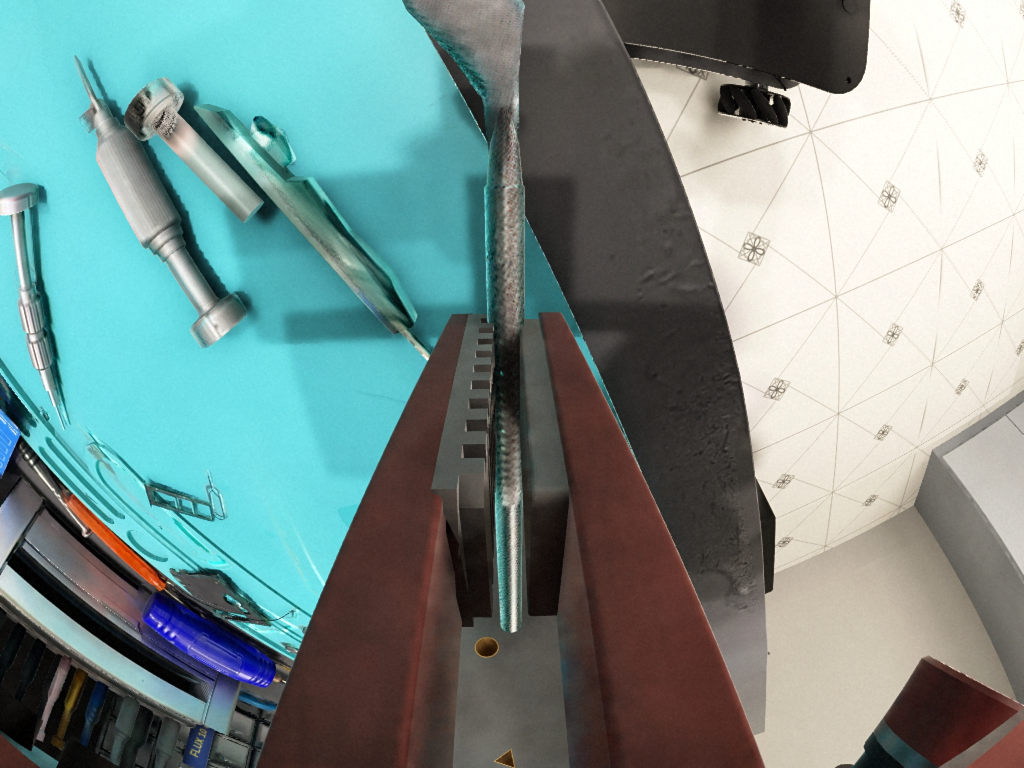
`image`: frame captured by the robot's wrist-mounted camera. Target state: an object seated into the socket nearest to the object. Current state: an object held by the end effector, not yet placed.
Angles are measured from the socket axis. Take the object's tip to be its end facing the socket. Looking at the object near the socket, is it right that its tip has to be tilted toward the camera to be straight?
No
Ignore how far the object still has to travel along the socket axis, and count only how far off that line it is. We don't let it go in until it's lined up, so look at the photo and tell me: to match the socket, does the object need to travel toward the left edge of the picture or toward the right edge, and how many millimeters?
Toward the left edge, 7.1 mm
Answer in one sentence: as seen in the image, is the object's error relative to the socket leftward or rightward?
Its error is rightward.
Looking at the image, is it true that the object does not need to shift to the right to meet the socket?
Yes
